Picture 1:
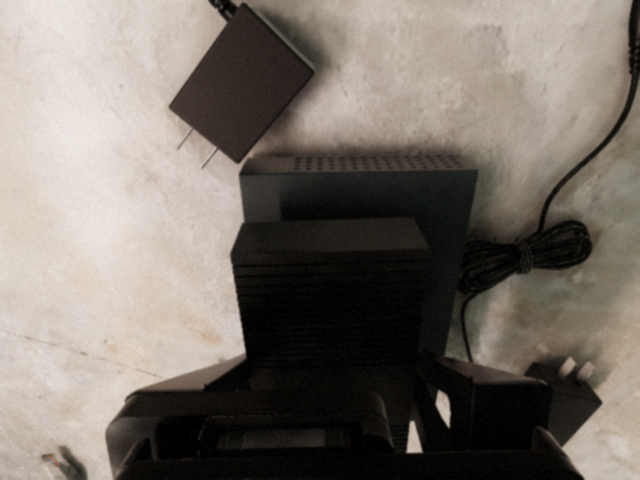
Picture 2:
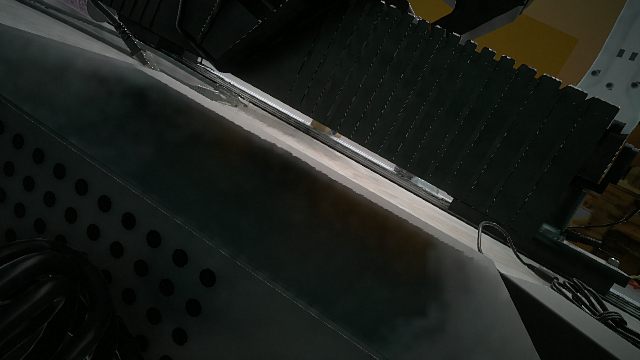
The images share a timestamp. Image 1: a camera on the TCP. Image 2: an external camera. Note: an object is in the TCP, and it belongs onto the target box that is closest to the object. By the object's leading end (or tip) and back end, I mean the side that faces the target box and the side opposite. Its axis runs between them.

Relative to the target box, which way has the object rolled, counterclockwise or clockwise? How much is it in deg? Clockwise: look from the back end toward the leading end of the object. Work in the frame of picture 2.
counterclockwise, 1.0°

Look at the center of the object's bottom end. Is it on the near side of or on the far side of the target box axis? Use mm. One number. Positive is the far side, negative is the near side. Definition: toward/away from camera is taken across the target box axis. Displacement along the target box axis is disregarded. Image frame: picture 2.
12.9

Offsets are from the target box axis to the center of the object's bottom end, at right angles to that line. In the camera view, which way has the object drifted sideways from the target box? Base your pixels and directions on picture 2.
To the right

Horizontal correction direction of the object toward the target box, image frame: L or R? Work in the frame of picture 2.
L

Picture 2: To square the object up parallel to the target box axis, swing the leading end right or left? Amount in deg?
right, 0.5°

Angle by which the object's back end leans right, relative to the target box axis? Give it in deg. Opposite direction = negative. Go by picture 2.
0.5

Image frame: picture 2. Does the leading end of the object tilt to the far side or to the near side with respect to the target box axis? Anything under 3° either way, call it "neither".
neither

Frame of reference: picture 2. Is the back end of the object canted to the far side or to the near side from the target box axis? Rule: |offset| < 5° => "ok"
ok

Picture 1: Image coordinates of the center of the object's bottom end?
(330, 353)

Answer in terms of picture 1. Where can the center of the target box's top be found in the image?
(353, 321)

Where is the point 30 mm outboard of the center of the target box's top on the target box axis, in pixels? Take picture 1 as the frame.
(359, 365)

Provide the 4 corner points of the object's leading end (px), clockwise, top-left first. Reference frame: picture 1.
(242, 222), (412, 216), (393, 446), (273, 449)

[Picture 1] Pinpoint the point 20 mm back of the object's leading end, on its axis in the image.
(332, 386)

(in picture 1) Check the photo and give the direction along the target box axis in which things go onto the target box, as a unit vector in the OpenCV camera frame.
[-0.01, -0.47, 0.88]

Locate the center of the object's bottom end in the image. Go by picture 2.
(276, 92)

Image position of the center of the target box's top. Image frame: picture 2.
(243, 151)

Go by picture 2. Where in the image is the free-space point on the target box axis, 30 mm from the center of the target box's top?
(291, 48)

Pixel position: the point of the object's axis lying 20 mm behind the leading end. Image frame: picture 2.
(306, 29)

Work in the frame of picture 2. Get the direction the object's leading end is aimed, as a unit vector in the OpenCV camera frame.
[-0.46, 0.87, 0.20]

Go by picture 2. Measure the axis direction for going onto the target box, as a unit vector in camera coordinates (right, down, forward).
[-0.45, 0.87, 0.19]

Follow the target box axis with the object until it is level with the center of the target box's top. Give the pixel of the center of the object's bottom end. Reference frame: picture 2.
(251, 145)

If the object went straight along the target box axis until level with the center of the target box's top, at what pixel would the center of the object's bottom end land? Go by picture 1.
(329, 328)

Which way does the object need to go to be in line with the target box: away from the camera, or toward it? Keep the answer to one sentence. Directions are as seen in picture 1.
It needs to go toward the camera.
